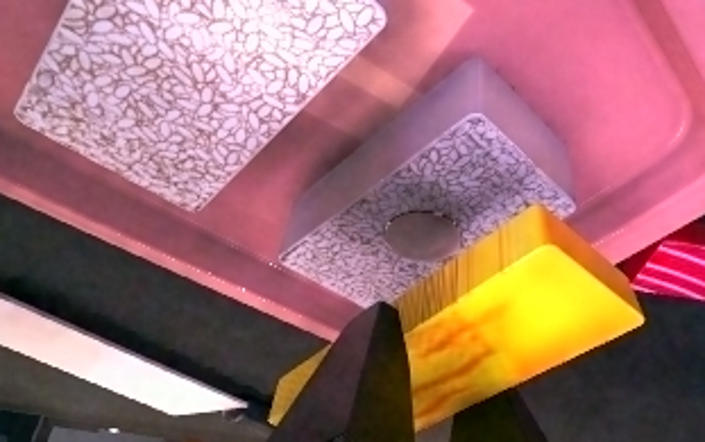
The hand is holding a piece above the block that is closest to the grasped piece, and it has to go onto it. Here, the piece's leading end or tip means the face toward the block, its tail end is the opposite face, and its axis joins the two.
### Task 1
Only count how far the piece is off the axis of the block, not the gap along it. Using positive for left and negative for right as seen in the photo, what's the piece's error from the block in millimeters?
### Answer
-4 mm
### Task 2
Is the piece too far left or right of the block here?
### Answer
right
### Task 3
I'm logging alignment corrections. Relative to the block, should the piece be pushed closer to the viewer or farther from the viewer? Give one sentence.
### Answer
It should be pushed farther from the viewer.
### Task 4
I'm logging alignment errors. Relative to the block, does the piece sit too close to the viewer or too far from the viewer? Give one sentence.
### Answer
It sits too close to the viewer.
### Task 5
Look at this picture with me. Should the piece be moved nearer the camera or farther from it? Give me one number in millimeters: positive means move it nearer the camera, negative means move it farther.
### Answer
-6 mm
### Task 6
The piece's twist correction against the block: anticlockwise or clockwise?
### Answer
The twist correction is clockwise.
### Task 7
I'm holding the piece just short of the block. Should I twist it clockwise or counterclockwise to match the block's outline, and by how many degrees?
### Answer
Clockwise, 3 degrees.
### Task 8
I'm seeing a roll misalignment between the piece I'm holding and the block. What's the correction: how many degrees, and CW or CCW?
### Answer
3° CW
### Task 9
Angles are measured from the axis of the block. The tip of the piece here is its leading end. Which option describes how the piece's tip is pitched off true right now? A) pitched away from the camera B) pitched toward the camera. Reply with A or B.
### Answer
A
